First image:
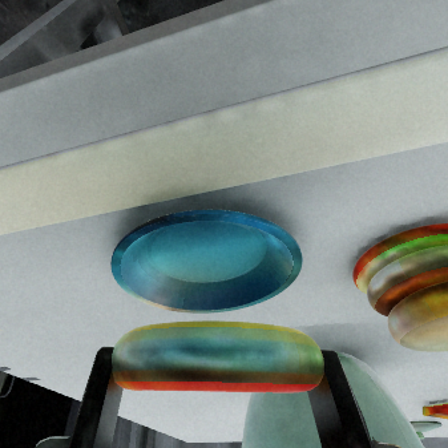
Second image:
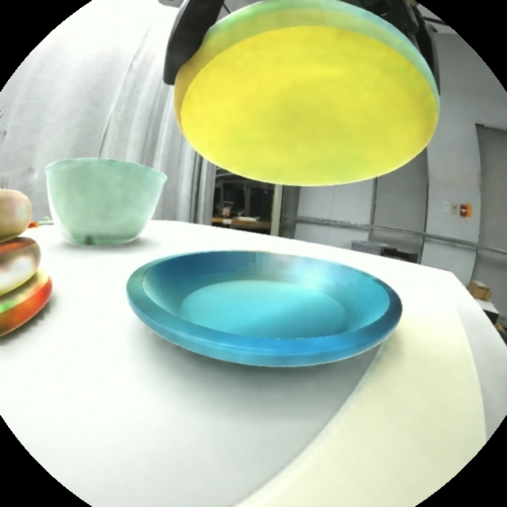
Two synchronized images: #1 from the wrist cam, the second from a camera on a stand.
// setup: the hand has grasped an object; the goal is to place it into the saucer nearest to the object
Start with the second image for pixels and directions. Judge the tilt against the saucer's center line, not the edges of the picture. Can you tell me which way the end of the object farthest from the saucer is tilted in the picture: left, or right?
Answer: Left
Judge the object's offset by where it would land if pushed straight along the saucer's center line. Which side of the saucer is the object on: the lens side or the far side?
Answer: the lens side
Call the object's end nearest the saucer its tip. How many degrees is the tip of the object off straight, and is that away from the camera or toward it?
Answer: 11°, toward the camera
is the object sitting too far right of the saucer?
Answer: yes
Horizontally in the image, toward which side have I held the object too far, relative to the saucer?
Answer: The right.
